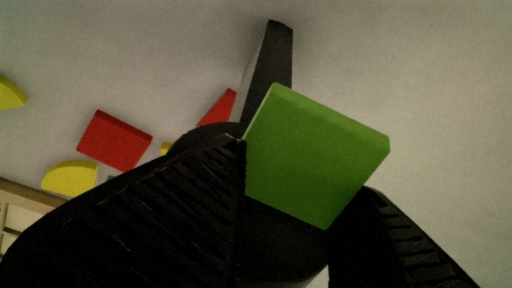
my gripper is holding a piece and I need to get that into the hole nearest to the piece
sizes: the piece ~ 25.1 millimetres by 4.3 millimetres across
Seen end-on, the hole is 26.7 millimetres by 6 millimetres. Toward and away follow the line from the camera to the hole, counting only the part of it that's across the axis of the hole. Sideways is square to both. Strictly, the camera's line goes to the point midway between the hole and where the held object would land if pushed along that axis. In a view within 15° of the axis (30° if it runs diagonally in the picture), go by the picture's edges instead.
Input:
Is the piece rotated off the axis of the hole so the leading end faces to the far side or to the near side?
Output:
Near side
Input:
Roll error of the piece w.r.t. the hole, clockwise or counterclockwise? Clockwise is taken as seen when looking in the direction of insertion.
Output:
Clockwise
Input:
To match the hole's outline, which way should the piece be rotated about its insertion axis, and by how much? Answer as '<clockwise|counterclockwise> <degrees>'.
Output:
counterclockwise 5
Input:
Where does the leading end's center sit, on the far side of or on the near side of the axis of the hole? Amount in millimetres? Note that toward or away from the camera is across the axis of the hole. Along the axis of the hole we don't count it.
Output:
5.2 mm to the near side
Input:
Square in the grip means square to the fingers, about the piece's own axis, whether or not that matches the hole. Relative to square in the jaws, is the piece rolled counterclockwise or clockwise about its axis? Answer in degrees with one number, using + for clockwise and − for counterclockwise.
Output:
7
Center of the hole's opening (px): [256, 193]
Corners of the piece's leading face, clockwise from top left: [223, 170], [326, 217], [325, 231], [218, 184]
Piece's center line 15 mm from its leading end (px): [307, 153]
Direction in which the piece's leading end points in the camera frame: [-0.41, 0.69, 0.60]
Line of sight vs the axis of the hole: 43 degrees
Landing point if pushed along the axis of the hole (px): [262, 218]
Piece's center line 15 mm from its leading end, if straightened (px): [305, 158]
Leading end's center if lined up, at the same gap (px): [267, 176]
